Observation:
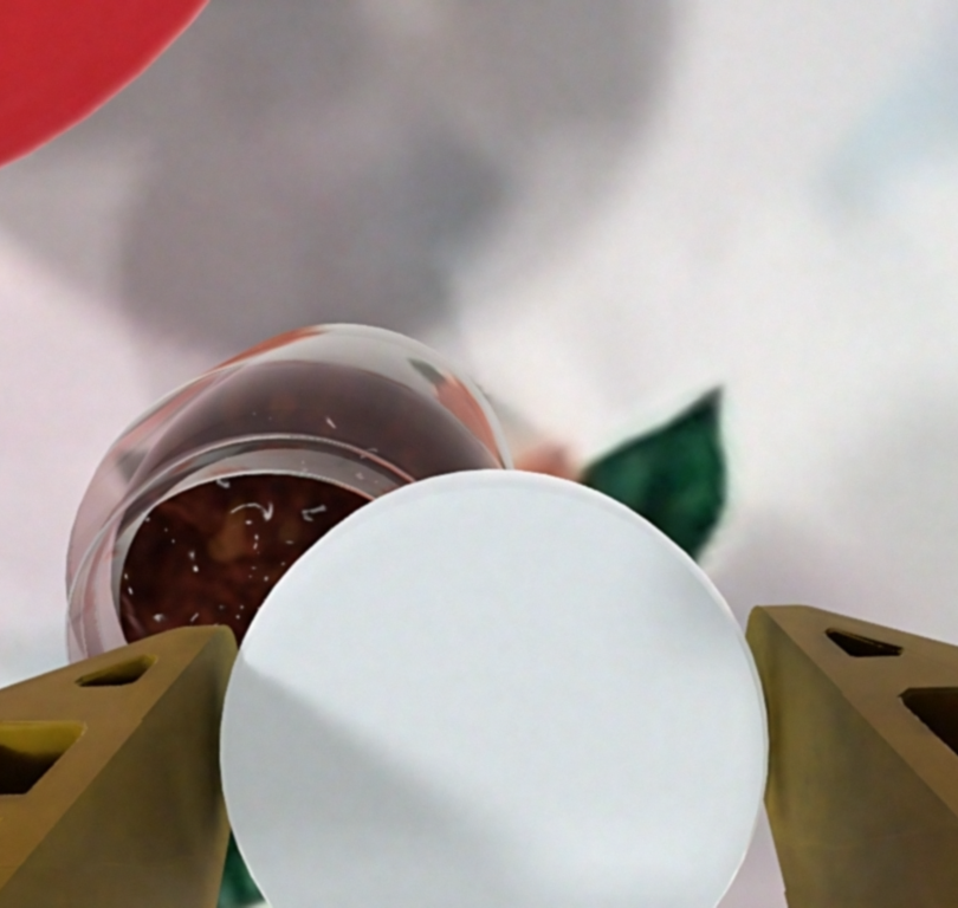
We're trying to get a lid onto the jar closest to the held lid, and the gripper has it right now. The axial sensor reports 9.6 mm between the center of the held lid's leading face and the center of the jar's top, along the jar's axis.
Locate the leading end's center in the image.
(494, 718)
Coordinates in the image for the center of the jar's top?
(276, 658)
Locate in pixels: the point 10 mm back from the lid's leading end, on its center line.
(495, 750)
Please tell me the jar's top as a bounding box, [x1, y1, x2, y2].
[60, 456, 486, 835]
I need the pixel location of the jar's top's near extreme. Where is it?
(305, 458)
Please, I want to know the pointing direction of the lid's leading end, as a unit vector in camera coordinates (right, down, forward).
[-0.02, -0.03, 1.00]
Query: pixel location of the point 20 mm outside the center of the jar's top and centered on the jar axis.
(233, 757)
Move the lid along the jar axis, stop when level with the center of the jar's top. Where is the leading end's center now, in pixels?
(492, 674)
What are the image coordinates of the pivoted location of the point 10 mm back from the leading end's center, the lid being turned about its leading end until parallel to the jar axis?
(497, 773)
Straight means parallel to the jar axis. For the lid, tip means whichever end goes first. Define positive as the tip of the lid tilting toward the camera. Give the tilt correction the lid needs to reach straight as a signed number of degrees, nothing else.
14
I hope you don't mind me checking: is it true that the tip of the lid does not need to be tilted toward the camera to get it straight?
No
